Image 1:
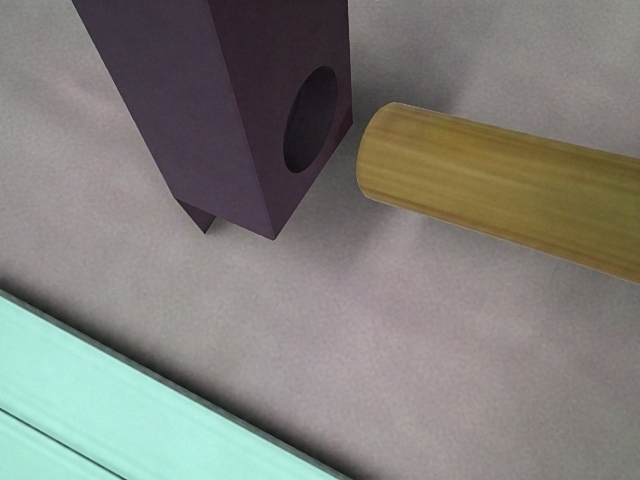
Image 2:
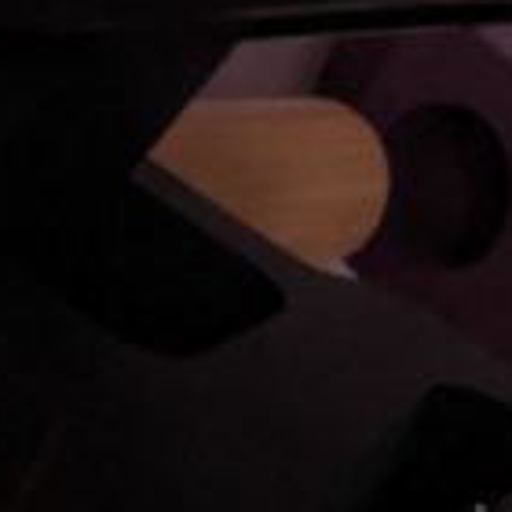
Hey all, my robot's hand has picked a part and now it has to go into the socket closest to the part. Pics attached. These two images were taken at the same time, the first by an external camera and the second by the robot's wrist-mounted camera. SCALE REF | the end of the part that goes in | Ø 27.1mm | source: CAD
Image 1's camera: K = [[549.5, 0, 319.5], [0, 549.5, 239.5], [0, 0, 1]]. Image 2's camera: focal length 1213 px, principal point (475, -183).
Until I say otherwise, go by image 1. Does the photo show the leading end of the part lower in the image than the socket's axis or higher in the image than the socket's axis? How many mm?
1.3 mm lower
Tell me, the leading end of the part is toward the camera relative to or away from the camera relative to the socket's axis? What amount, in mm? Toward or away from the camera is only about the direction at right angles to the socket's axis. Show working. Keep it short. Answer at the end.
Image 1: leading end at (380, 150), socket at (312, 121)
Image 2: leading end at (316, 179), socket at (438, 185)
Let g be the gap along the axis, d the offset away from image 1's camera, and s the offset downward in image 1
s ≈ 1.3 mm
In image 1 it looks 20.3 mm out along the axis: 0.92 g + 0.4 d = 20.3
In image 2 it looks 20.6 mm out along the axis: 0.49 g + 0.87 d + 0.01 s = 20.6
Solving: g = 15.6 mm, d = 14.9 mm
=> 14.9 mm away
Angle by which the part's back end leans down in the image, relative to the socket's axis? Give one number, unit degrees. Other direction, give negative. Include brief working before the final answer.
Leading end at (380, 150)
50 mm back along its center line: (566, 201)
If it were straight, that would be at (563, 215)
The difference has a component of 13.4 px up in the image
At about 4.28 px/mm, that's 13.4 / 4.28 = 3.1 mm
Its back end leans asin(3.1 / 50) = 4° that way, so its leading end points down in the image
=> -4
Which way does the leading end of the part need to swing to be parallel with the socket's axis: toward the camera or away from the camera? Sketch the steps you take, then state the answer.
If it were straight, the part would be seen about 74° from end-on
It's seen about 62° from end-on
Its back end leans 74 - 62 = 12° toward the camera, so its leading end points away from the camera
=> toward
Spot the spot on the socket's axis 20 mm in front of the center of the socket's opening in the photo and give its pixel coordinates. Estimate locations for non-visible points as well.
(382, 145)
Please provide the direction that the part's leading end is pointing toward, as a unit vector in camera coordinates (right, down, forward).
[-0.80, -0.32, 0.51]
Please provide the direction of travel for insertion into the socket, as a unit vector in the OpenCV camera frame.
[-0.87, -0.37, 0.31]
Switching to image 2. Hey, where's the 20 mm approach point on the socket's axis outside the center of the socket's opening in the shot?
(377, 186)
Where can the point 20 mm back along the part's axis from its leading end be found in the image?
(265, 187)
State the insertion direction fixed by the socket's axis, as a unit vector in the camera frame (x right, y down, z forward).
[0.46, 0.25, 0.85]
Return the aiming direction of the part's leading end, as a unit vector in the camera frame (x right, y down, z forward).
[0.27, 0.22, 0.94]
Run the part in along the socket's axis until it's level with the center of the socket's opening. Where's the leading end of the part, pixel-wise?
(366, 179)
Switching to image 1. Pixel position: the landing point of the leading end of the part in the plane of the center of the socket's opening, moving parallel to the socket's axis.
(329, 132)
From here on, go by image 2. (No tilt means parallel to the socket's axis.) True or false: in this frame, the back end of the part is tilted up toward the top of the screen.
False
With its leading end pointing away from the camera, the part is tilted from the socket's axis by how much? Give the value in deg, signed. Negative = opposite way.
12
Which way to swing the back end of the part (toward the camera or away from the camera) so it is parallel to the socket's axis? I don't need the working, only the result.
away
